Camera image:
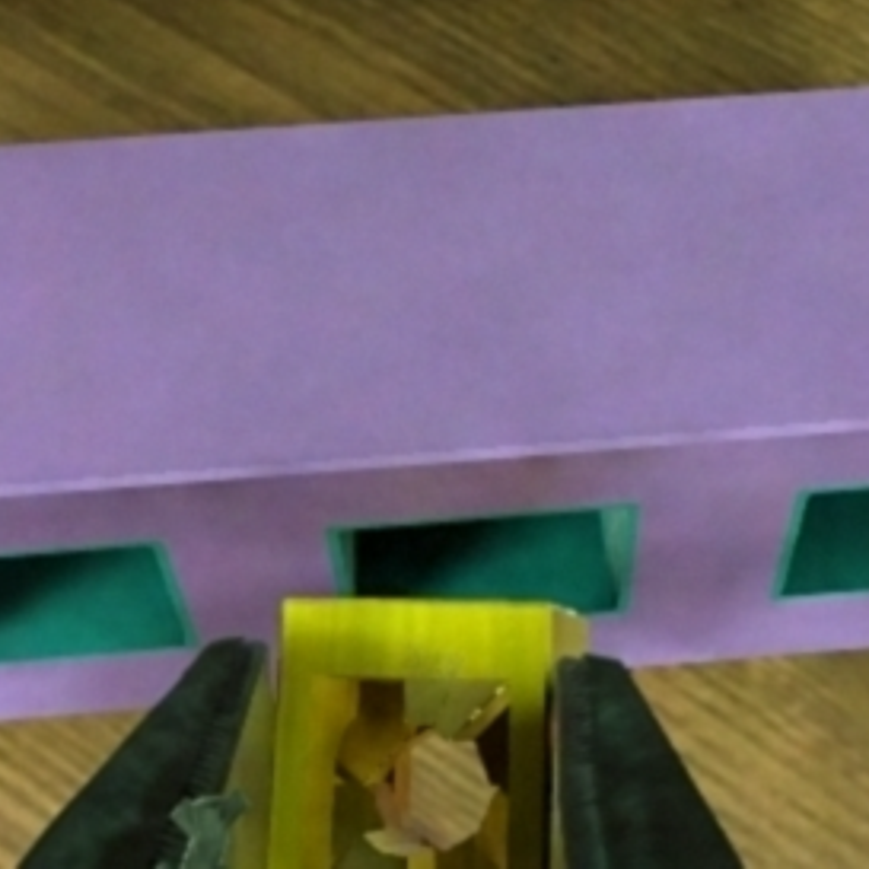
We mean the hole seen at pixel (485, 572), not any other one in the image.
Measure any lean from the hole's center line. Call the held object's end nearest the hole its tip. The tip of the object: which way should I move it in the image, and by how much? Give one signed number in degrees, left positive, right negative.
6°
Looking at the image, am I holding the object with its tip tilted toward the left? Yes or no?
No
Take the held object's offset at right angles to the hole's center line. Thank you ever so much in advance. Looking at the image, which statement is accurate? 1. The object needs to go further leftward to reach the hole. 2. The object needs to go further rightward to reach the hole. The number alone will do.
2
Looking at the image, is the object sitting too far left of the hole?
Yes
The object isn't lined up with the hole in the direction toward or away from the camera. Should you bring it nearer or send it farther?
Farther
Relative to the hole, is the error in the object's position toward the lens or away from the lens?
Toward the lens
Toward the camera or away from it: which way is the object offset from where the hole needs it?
Toward
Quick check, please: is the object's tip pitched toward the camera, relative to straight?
Yes
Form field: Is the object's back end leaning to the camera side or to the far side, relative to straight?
The back end leans 21° to the far side.
